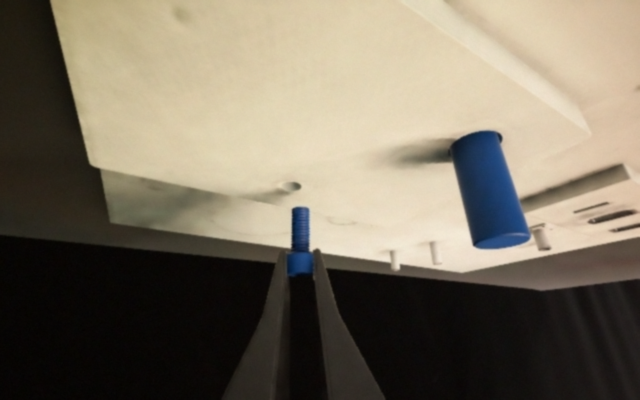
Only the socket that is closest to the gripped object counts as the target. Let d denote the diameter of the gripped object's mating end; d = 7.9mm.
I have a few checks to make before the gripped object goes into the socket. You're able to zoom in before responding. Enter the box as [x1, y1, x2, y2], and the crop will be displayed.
[230, 150, 350, 270]
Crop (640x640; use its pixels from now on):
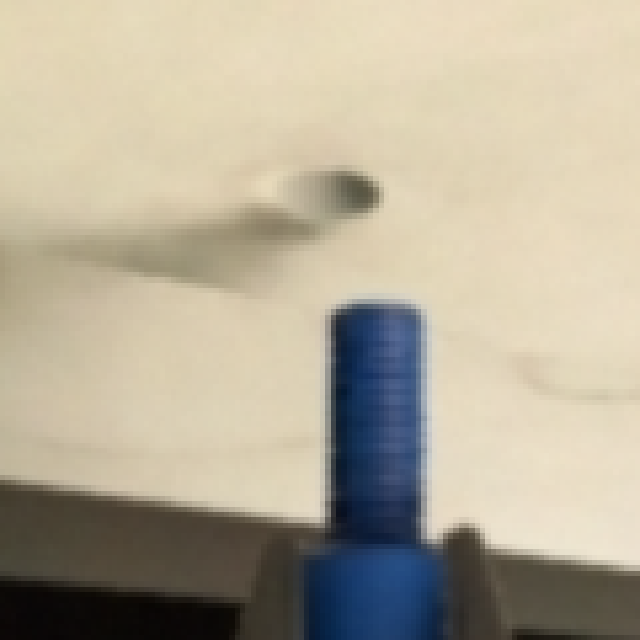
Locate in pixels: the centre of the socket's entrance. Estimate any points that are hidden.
[326, 196]
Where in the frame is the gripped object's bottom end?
[377, 318]
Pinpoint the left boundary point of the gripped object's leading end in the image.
[328, 317]
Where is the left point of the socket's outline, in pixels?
[272, 194]
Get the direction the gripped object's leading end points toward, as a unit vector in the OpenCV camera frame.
[-0.02, -0.93, 0.36]
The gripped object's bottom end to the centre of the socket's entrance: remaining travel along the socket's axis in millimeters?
10 mm
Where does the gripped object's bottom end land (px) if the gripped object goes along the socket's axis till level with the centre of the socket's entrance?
[379, 209]
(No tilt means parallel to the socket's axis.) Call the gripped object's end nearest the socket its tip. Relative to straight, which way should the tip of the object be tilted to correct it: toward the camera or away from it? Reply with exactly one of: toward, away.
away
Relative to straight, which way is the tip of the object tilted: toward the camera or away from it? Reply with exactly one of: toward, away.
toward
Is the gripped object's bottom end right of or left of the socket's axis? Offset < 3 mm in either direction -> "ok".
Right
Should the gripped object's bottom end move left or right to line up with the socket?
Left
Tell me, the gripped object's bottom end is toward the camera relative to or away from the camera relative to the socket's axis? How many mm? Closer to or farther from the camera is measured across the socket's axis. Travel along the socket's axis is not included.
Away, 2 mm
